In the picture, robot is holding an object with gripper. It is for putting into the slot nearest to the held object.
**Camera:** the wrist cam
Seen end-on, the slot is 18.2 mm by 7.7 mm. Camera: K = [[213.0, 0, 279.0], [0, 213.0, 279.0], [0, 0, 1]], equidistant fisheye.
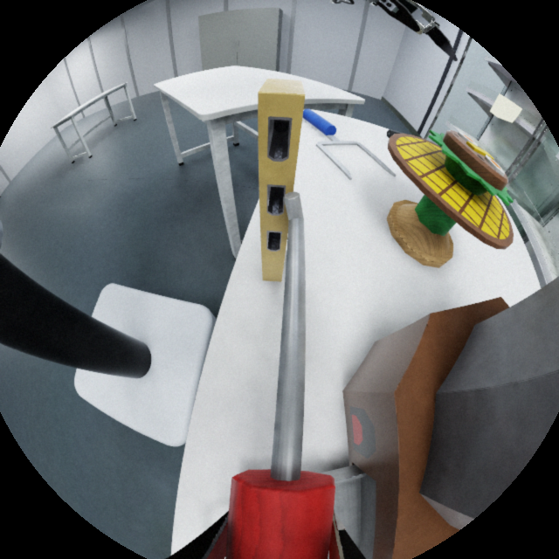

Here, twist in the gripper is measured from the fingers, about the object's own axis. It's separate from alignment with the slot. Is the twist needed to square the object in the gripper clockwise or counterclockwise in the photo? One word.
clockwise
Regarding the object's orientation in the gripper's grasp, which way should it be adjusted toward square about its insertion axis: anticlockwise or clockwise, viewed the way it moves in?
Clockwise
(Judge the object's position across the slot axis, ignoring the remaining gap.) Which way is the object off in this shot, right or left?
It's off to the right.
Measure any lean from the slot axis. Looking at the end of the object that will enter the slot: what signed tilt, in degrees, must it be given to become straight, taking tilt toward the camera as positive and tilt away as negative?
12.1°
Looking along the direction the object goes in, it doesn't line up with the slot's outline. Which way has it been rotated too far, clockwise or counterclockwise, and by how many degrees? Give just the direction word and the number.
counterclockwise 15.2
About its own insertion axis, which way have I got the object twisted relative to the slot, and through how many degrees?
Counterclockwise, through 15.2 degrees.
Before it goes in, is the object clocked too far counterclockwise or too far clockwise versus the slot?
counterclockwise
